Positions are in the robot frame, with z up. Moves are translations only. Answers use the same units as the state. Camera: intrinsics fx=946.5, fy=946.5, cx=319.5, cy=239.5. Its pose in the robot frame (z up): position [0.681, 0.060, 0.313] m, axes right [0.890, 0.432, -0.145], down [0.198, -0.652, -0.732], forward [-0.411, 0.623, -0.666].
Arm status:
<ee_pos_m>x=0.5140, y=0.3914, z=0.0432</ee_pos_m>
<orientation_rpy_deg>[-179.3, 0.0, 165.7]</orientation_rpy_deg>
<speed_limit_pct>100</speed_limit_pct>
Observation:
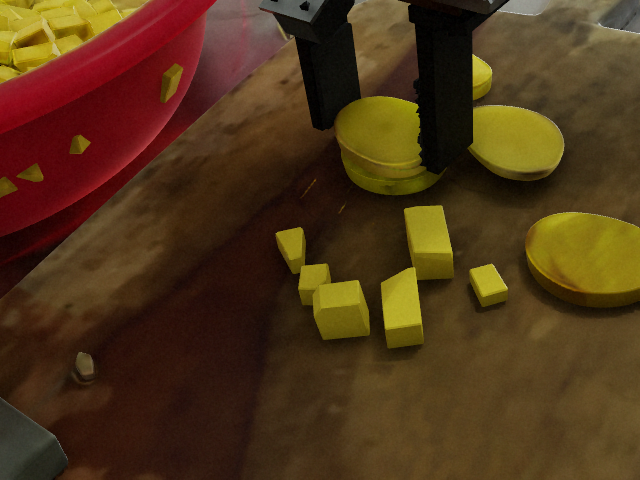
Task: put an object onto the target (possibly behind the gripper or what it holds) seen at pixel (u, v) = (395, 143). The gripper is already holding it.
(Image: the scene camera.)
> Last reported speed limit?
100%

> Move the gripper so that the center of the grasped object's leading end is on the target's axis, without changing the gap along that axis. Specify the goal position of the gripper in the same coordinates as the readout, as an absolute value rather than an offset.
x=0.5153, y=0.3965, z=0.0432

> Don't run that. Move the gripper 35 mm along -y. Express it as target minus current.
x=0.0000, y=-0.0350, z=0.0000
